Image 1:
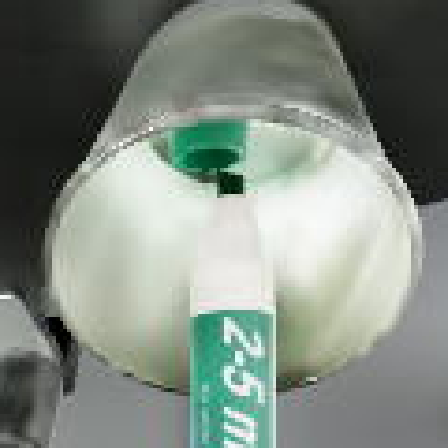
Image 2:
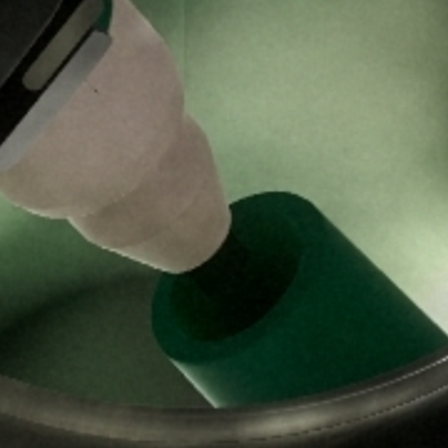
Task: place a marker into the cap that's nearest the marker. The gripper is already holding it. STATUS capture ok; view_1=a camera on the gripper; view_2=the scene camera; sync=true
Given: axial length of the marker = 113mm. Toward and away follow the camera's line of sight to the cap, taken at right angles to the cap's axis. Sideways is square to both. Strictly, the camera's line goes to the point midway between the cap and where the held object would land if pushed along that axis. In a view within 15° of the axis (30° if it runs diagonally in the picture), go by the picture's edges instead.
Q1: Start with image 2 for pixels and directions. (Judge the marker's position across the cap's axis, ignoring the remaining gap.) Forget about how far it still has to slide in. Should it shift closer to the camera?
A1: No
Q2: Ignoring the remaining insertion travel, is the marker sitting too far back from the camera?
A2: No.
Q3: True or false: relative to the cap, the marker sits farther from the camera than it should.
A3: False
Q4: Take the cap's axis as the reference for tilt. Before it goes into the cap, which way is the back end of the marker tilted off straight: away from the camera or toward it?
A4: The back end is tilted 2° toward the camera.
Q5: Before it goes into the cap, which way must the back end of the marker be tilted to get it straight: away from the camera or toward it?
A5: The back end must be tilted 2° away from the camera.
